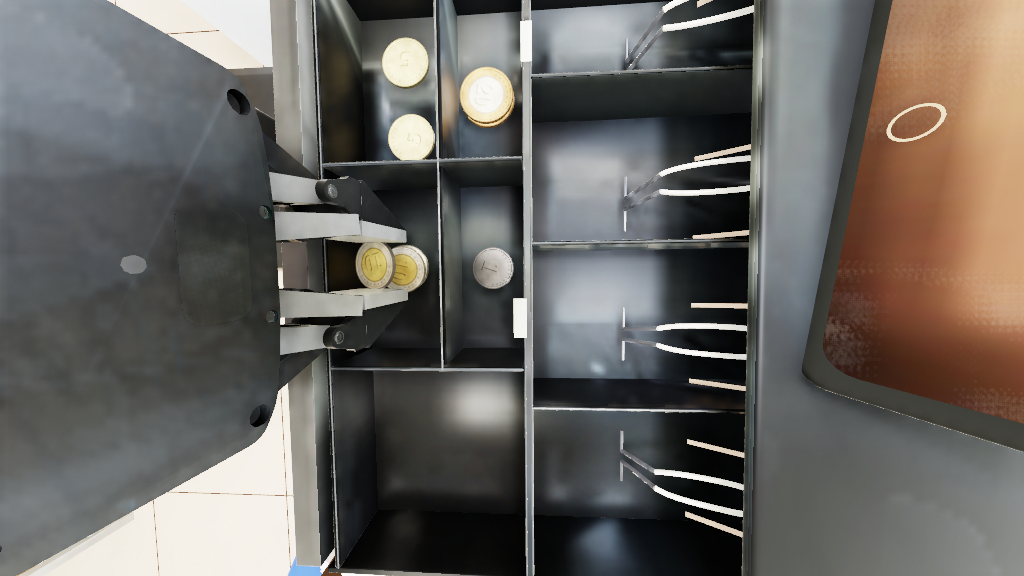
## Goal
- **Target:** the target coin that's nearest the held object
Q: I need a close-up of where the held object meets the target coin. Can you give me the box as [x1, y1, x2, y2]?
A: [320, 200, 460, 340]
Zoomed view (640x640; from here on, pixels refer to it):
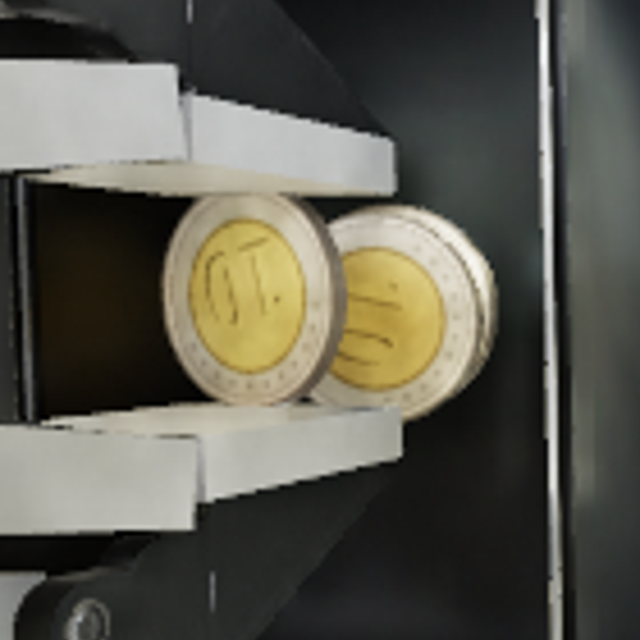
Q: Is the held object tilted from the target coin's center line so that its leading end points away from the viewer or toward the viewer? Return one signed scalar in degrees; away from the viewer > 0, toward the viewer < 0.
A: -19
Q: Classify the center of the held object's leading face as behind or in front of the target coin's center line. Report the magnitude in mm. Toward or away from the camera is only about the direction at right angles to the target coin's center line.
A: Behind, 8.9 mm
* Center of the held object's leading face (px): [258, 296]
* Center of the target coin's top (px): [374, 319]
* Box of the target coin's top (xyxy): [272, 212, 479, 424]
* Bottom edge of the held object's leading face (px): [259, 409]
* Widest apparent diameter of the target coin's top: 213 px
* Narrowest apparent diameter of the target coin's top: 204 px
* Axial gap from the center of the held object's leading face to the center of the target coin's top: 11.8 mm
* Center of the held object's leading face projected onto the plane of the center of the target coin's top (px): [306, 298]
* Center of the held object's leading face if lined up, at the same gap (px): [331, 318]
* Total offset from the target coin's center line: 9.2 mm
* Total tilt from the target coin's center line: 19°
